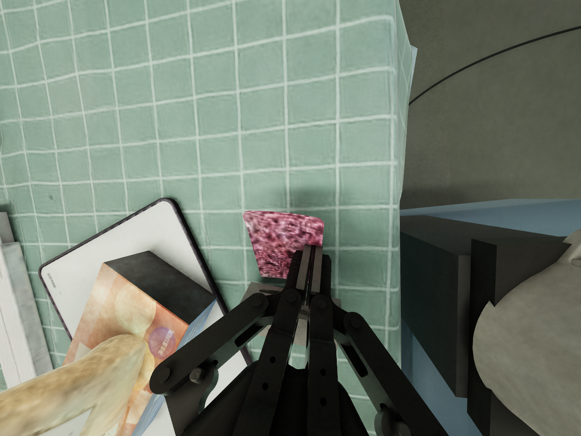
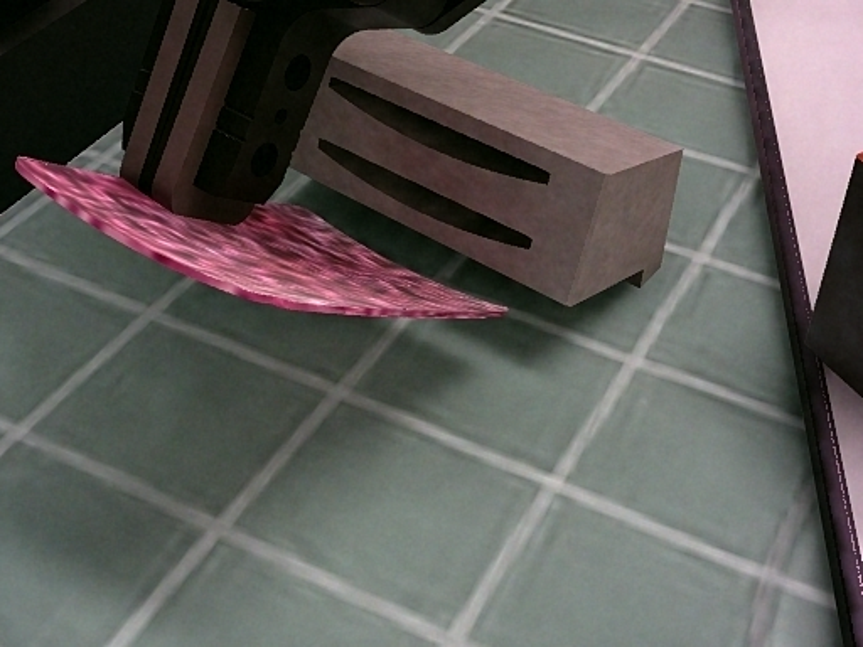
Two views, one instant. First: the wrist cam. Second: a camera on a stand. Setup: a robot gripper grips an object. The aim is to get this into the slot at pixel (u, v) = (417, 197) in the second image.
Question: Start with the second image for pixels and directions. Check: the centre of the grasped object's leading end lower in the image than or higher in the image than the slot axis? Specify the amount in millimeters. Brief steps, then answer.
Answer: Leading end at (402, 263), slot at (417, 197)
Gap along the axis ≈ 6.0 mm
Pushed straight in, it lands at (418, 257)
Its miss has a component of 57.1 px toward the bottom of the picture
Scale that way ≈ 4.72 px/mm
Offset = 57.1 / 4.72 = 12.1 mm
Answer: Lower, 12.1 mm
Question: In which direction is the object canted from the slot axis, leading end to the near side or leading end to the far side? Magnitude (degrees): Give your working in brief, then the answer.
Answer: Leading end at (402, 263)
50 mm back along its center line: (266, 248)
If it were straight, that would be at (234, 326)
The difference has a component of 45.2 px to the near side
At about 3.96 px/mm, that's 45.2 / 3.96 = 11.4 mm
Its rear end leans asin(11.4 / 50) = 13° that way, so its leading end points to the far side
Answer: Far side, 13°
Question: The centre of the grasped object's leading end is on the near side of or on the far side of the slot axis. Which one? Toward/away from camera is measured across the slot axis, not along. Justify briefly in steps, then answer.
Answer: The second image: leading end at (402, 263), slot at (417, 197)
The first image: leading end at (288, 279), slot at (289, 295)
Let g be the gap along the axis, d the offset away from the second image's camera, and s the offset downward in the second image
s ≈ 12.1 mm
In the second image it looks 7.2 mm out along the axis: 0.61 g + 0.79 d - 0.03 s = 7.2
In the first image it looks -1.9 mm across the axis (right is positive): 0.86 d - 0.51 s = -1.9
Solving: g = 6.0 mm, d = 5.0 mm
Answer: Far side
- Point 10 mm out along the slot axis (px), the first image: (290, 287)
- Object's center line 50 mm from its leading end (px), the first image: (285, 247)
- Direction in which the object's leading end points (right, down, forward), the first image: [0.04, 0.73, 0.69]
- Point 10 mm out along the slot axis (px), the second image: (389, 206)
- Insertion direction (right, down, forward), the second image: [0.58, -0.26, 0.77]
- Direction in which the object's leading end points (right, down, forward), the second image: [0.45, 0.01, 0.90]
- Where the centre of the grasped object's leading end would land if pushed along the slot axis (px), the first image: (288, 284)
